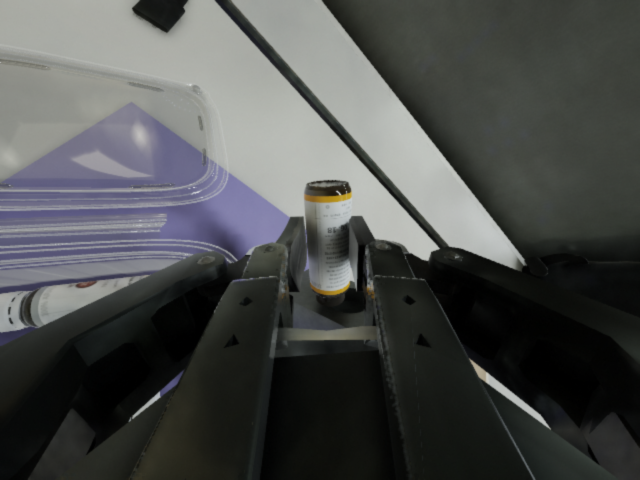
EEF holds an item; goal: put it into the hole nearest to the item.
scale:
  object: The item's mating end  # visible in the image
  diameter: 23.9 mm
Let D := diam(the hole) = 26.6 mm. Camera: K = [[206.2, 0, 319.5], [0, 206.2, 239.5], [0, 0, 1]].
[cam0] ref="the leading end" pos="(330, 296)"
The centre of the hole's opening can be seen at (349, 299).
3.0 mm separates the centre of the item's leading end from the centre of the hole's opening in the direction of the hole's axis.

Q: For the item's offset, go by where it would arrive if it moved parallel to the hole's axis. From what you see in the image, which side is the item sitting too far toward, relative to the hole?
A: The left

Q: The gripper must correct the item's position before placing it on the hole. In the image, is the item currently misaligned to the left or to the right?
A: To the left

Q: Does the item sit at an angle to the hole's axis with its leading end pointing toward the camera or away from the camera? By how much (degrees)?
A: Away, 5°

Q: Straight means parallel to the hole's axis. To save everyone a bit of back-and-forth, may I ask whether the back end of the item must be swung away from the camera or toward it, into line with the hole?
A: Away
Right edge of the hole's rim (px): (370, 299)
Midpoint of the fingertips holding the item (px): (327, 234)
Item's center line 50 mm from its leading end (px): (328, 221)
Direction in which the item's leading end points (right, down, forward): [0.04, 0.91, 0.41]
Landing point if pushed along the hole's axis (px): (330, 300)
